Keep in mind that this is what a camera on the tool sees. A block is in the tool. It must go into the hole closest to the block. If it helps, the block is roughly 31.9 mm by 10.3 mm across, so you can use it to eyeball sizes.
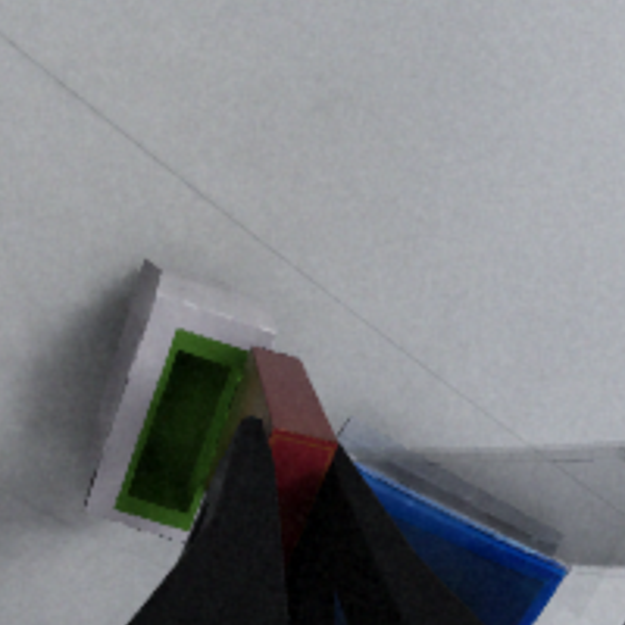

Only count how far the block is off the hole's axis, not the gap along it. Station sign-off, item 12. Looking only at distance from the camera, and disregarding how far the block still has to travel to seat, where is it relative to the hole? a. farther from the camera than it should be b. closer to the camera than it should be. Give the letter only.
b

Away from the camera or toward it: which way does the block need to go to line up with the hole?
away

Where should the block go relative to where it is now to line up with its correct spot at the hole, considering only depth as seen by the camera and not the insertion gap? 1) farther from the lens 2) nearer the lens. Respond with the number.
1

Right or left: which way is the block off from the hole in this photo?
It's off to the right.

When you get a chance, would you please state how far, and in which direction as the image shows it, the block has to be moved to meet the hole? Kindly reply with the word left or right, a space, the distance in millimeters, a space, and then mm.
left 14 mm
